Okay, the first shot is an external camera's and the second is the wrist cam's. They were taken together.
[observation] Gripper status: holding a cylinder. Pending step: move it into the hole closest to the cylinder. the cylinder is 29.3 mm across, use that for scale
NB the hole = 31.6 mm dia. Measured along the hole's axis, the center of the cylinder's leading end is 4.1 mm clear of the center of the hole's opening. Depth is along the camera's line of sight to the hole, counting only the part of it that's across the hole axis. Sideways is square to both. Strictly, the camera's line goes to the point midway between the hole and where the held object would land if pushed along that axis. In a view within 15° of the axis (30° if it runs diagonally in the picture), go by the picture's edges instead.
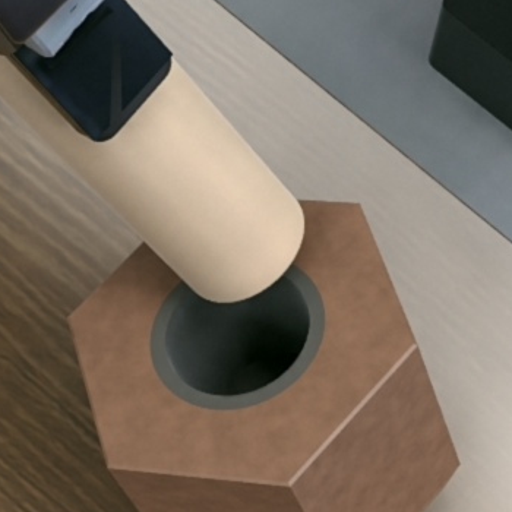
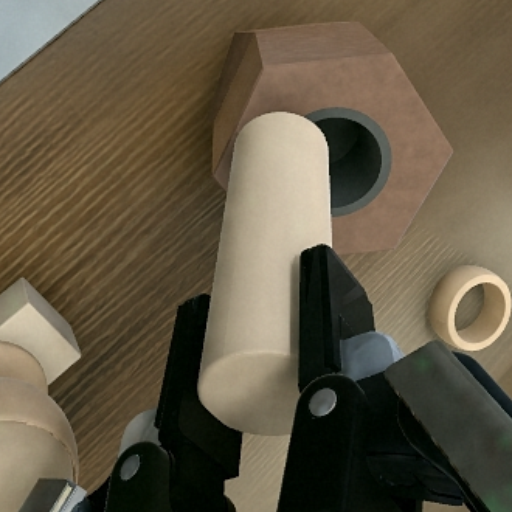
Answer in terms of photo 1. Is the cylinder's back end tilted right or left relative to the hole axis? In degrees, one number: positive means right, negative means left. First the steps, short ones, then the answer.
Leading end at (246, 246)
30 mm back along its center line: (172, 167)
If it were straight, that would be at (208, 165)
The difference has a component of 32.7 px left
At about 4.96 px/mm, that's 32.7 / 4.96 = 6.6 mm
Its back end leans asin(6.6 / 30) = 13° that way, so its leading end points right
Final answer: -13
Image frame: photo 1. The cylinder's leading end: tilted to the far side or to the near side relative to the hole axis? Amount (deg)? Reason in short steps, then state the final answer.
If it were straight, the cylinder would be seen about 37° from end-on
It's seen about 47° from end-on
Its back end leans 47 - 37 = 10° to the far side, so its leading end points to the near side
Final answer: 10 deg to the near side
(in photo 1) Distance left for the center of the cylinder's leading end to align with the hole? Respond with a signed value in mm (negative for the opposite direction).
9.7
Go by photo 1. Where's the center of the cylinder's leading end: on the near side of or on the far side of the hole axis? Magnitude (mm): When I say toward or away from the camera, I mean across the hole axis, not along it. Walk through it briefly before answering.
Photo 1: leading end at (246, 246), hole at (237, 329)
Photo 2: leading end at (281, 150), hole at (333, 164)
Let g be the gap along the axis, d the offset away from photo 1's camera, and s the offset to the right in photo 1
s ≈ 9.7 mm
In photo 1 it looks 15.1 mm out along the axis: 0.57 g + 0.82 d - 0.02 s = 15.1
In photo 2 it looks -13.5 mm across the axis (right is positive): -0.98 d + 0.2 s = -13.5
Solving: g = 4.2 mm, d = 15.8 mm
Final answer: 15.8 mm to the far side
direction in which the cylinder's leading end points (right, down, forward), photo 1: [0.44, 0.53, 0.72]
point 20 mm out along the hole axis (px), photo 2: (343, 188)
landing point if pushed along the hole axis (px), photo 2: (280, 146)
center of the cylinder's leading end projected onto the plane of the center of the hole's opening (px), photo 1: (251, 256)
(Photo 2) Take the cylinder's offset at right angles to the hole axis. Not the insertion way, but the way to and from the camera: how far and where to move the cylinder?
11.5 mm farther from the camera
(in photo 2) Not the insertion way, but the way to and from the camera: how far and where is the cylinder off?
11.5 mm too close to the camera
